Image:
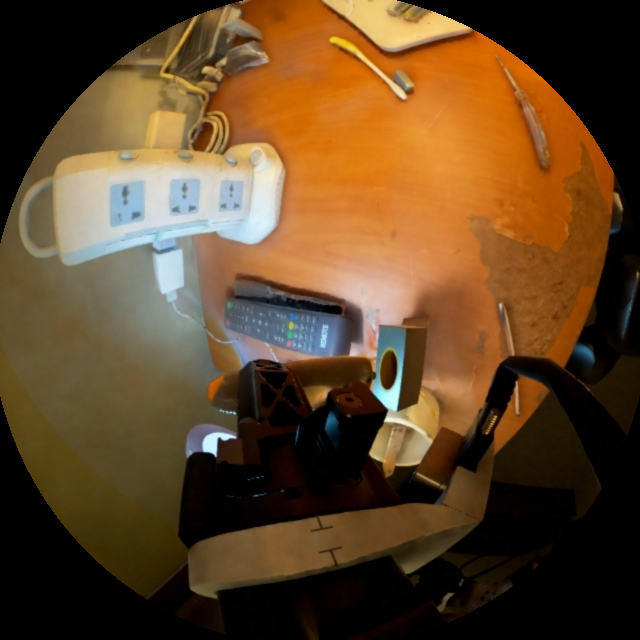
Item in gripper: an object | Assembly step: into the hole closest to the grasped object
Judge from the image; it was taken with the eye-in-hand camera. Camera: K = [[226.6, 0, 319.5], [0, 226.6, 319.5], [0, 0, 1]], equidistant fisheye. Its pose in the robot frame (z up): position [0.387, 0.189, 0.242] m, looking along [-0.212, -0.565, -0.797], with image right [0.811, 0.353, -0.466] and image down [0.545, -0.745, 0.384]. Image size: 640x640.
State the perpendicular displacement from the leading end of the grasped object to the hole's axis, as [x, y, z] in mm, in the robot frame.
[-5.6, -8.5, -4.1]
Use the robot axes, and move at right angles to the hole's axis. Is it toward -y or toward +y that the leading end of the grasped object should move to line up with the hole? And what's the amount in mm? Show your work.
Move toward the bottom of the picture ≈ -1.7 mm, along [0.69, -0.50, 0.51]
Move further from the camera ≈ 10.8 mm, along [-0.40, -0.86, -0.30]
y: -1.7 × -0.5 + 10.8 × -0.86 = -8.4 mm
Answer: 8.4 mm -y
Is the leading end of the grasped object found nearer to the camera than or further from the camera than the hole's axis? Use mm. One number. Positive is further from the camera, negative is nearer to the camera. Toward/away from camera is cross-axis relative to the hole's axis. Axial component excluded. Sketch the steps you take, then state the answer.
Leading end at (373, 375), hole at (388, 370)
Gap along the axis ≈ 30.2 mm
Pushed straight in, it lands at (397, 370)
Its miss has a component of 8.8 px nearer to the camera
Scale that way ≈ 0.81 px/mm
Offset = 8.8 / 0.81 = 10.9 mm
Answer: -10.9
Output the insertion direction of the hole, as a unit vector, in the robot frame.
[0.60, 0.00, -0.80]
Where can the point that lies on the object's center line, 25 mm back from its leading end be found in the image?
(349, 379)
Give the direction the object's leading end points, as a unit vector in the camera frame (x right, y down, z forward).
[0.86, 0.02, 0.51]
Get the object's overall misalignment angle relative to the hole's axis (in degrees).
0
